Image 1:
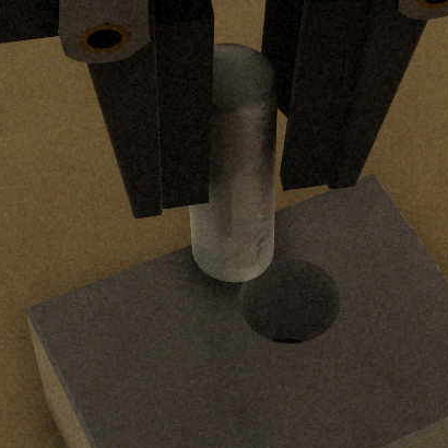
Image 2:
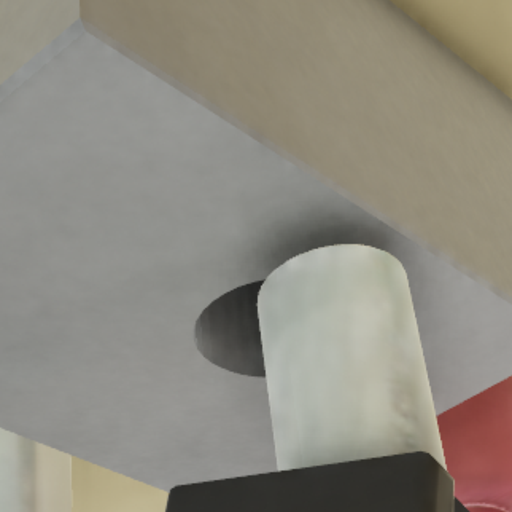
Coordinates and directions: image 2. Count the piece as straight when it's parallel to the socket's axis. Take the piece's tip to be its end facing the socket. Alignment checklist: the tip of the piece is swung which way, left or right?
left
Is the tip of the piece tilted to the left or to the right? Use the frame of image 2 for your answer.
The tip is tilted to the left.
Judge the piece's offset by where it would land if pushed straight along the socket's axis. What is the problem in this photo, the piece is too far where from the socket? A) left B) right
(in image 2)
B
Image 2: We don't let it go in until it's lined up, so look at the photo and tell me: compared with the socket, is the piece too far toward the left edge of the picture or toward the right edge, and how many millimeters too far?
Toward the right edge, 6 mm
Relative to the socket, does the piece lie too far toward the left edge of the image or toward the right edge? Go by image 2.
It lies too far toward the right edge.
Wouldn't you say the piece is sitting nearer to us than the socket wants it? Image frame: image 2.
Yes
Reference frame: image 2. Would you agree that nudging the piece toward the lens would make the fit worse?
Yes
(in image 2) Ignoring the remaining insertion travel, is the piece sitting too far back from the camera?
No.
